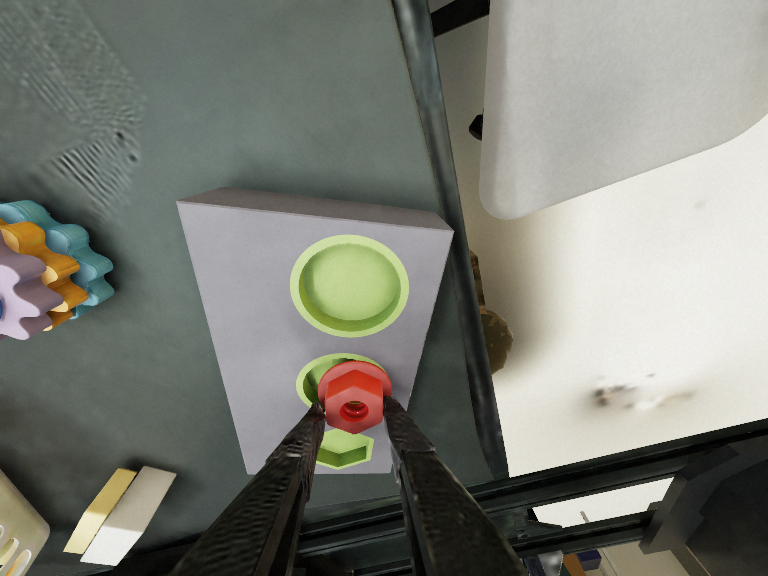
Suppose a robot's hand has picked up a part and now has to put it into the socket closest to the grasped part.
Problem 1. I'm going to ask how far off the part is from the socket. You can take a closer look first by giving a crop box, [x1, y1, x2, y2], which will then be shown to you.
[260, 280, 460, 480]
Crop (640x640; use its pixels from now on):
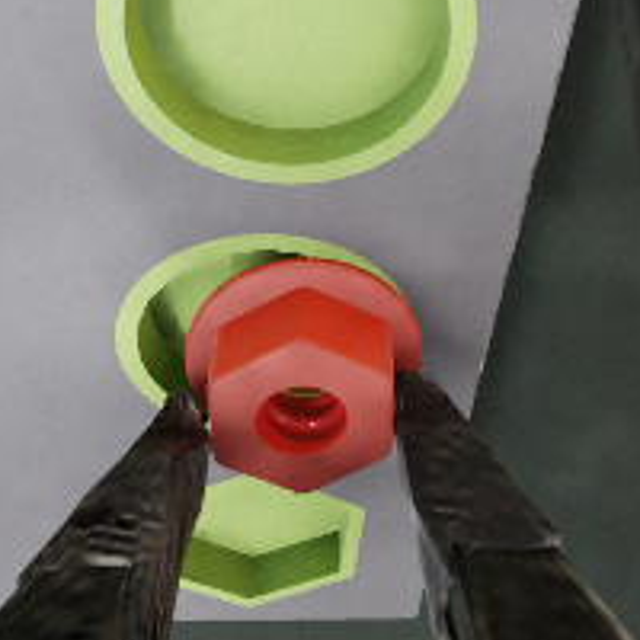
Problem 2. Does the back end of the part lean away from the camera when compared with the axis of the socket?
no
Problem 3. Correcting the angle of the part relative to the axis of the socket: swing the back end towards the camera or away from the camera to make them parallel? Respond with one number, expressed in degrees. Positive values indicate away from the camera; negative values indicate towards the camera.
8
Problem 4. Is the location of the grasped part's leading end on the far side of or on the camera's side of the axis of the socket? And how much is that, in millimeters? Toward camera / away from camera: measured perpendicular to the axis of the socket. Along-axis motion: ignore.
2 mm to the camera's side
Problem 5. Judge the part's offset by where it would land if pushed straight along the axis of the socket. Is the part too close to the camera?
Yes.
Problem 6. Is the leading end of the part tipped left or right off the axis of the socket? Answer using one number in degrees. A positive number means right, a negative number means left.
1
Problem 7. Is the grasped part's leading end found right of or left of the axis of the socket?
right
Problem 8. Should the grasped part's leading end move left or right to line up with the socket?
left
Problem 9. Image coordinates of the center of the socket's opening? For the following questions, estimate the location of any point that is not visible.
[267, 344]
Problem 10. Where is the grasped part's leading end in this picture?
[305, 350]
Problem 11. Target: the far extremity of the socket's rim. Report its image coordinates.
[264, 424]
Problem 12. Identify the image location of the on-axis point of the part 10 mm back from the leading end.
[302, 404]
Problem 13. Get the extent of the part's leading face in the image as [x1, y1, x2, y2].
[186, 253, 422, 436]
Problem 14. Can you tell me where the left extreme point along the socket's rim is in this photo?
[136, 341]
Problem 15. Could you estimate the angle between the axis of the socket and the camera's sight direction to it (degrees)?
51
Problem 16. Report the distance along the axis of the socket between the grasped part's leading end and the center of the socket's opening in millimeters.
2 mm
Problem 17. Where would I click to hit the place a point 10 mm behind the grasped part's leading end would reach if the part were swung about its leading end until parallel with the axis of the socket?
[302, 411]
